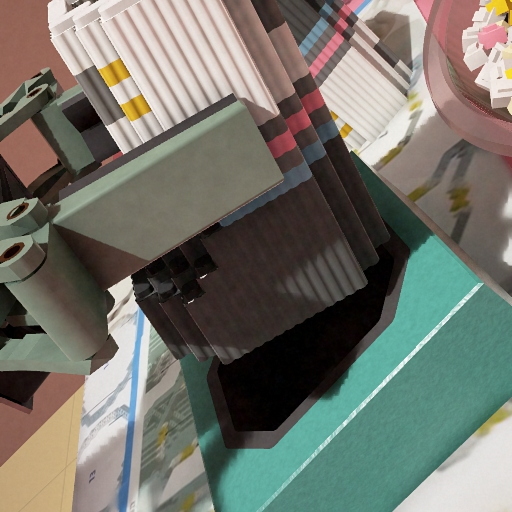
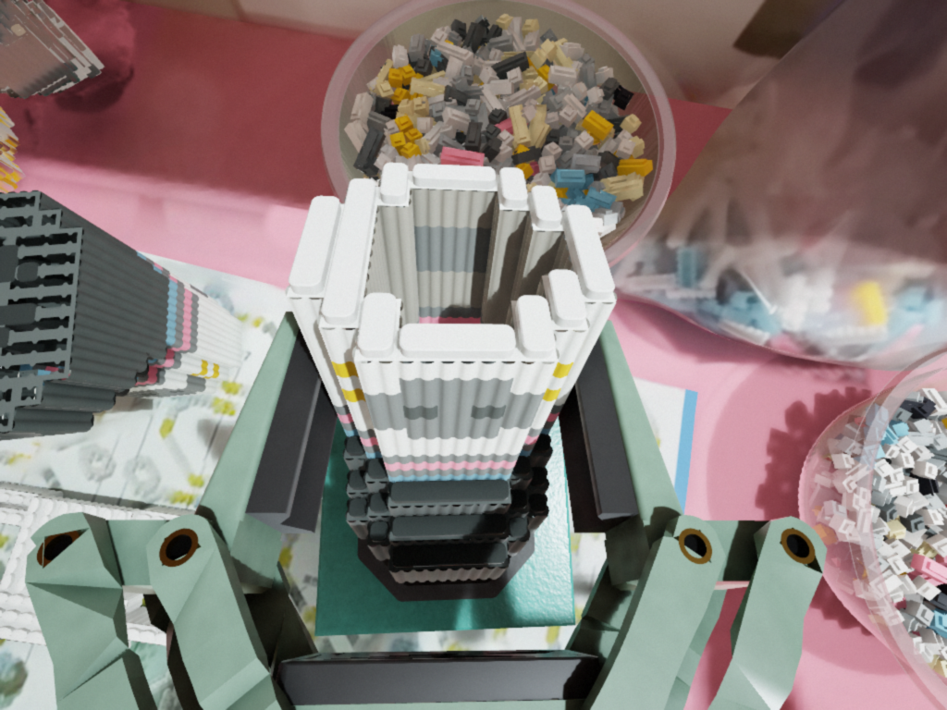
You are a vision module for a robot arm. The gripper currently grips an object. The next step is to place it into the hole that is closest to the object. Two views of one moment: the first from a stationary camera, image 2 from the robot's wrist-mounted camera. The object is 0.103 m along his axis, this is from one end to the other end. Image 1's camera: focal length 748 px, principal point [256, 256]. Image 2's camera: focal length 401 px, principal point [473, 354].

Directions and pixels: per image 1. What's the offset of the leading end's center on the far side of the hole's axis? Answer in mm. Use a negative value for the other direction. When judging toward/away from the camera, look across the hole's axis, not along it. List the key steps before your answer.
Leading end at [268, 272], hole at [297, 320]
Gap along the axis ≈ 21.8 mm
Pushed straight in, it lands at [315, 303]
Its miss has a component of 5.0 px closer to the camera
Scale that way ≈ 1.57 px/mm
Offset = 5.0 / 1.57 = 3.2 mm
=> -3.2

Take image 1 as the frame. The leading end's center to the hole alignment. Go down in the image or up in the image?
Down

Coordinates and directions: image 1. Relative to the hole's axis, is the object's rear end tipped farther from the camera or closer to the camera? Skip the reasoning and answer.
Closer
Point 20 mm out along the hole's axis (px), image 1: [255, 293]
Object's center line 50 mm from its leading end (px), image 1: [197, 151]
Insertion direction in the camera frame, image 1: [0.74, 0.50, 0.46]
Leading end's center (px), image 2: [447, 467]
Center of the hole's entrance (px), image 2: [446, 485]
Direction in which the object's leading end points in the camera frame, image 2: [-0.07, 0.56, 0.83]
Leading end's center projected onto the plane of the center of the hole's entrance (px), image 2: [448, 464]
